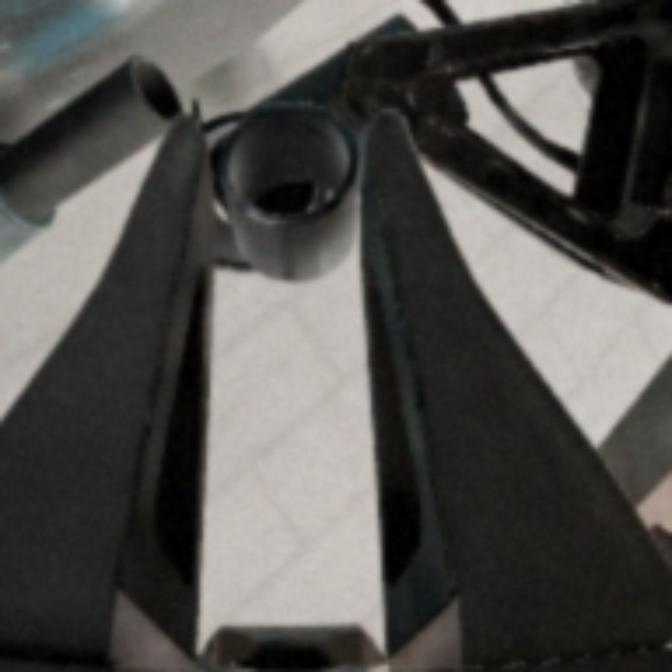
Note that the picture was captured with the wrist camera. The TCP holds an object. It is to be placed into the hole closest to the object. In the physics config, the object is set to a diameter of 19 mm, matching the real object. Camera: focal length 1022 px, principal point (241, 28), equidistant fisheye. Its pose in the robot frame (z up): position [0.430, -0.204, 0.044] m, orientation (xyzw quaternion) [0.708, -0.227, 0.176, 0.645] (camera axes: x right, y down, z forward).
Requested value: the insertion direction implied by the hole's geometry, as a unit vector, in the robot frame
[-0.05, -1.00, 0.01]

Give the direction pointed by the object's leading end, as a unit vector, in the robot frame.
[-0.26, -0.87, 0.42]

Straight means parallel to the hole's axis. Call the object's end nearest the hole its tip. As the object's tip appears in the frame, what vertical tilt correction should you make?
Tip tilted up

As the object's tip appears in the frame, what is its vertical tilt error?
Tip tilted down

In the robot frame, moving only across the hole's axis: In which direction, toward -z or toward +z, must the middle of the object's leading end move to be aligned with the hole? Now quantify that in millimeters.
-z, 8.6 mm

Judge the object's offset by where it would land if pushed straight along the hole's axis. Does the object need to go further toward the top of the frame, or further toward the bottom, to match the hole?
Further toward the top
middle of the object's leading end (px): (296, 227)
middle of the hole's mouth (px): (245, 193)
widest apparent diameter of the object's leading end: 121 px
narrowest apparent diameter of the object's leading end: 111 px
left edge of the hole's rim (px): (174, 192)
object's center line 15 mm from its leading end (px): (291, 188)
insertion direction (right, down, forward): [0.06, 0.10, 0.99]
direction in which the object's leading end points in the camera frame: [0.09, 0.55, 0.83]
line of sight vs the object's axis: 23°
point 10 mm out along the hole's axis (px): (242, 197)

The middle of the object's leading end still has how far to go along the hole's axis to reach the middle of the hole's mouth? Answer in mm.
Unclear from nearly end-on: probably 1 to 19 mm. A look from the side would settle it.
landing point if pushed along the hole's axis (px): (296, 220)
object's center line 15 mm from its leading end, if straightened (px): (295, 237)
